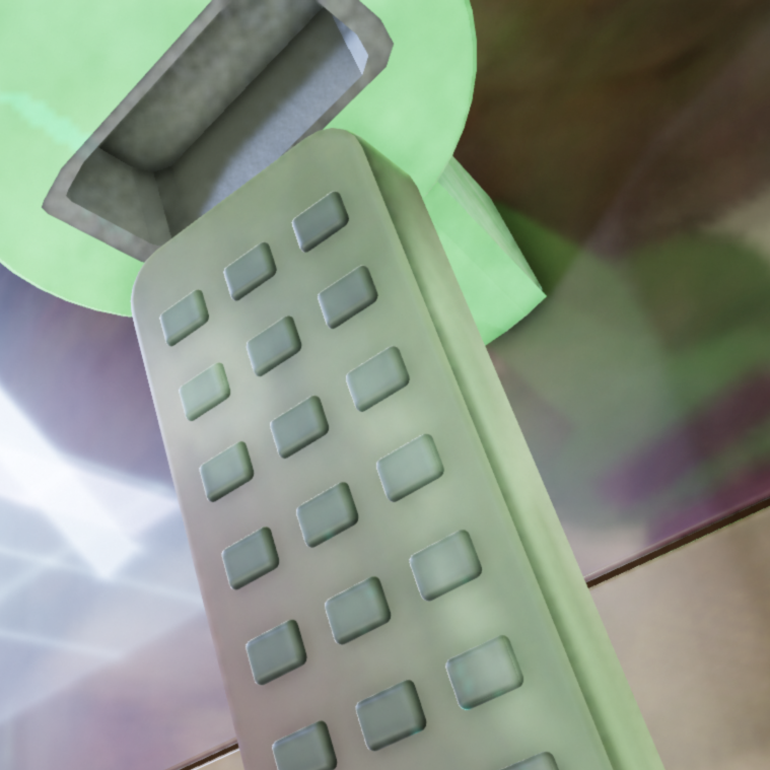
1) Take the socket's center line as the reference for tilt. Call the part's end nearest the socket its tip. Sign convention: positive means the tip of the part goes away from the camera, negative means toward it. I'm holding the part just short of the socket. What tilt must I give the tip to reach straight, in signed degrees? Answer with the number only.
10
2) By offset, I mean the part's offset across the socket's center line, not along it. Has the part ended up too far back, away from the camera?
Yes
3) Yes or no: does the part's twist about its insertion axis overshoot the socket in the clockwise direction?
Yes
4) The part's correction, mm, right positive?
-2.0 mm
